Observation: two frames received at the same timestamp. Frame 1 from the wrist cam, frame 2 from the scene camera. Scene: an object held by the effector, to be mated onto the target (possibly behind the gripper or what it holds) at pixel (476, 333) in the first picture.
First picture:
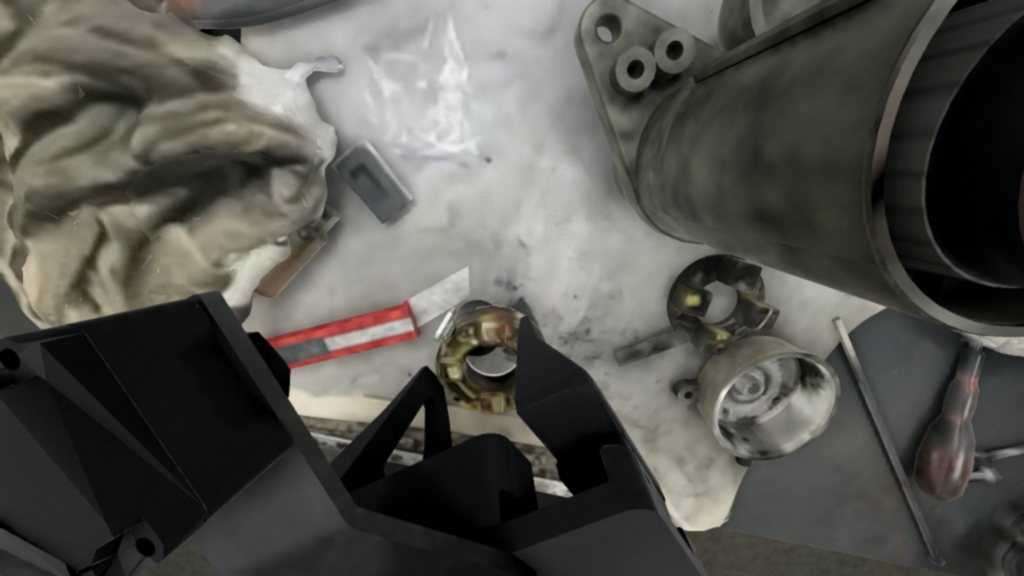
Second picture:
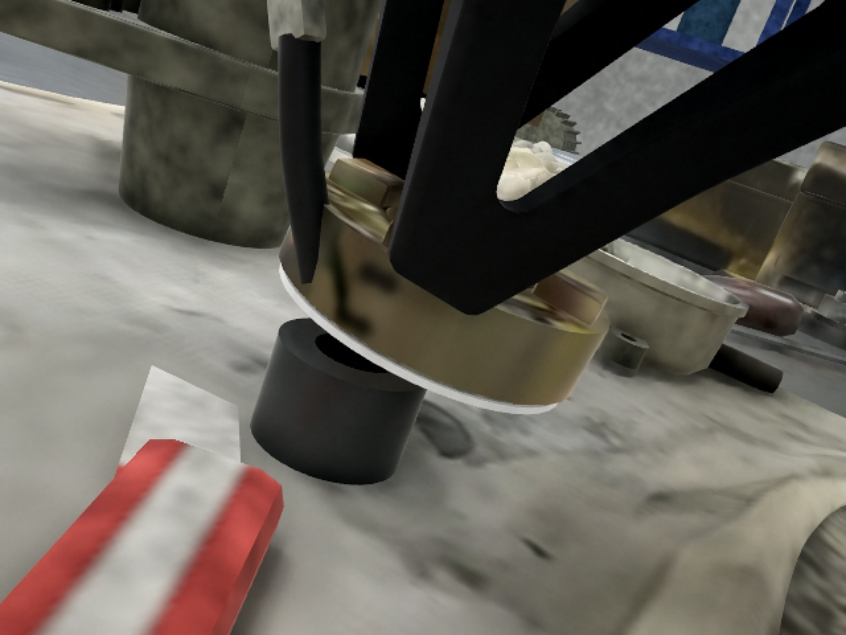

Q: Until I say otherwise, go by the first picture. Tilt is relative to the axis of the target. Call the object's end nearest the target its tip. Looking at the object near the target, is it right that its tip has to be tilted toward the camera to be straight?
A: No

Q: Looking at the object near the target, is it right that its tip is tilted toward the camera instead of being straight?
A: Yes

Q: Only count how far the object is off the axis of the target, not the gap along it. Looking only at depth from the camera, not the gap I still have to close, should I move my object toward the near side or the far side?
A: Toward the near side.

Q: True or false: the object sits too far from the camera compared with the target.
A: True

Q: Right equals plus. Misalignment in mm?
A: 9.7 mm

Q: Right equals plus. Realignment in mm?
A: -9.7 mm

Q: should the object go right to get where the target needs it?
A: no
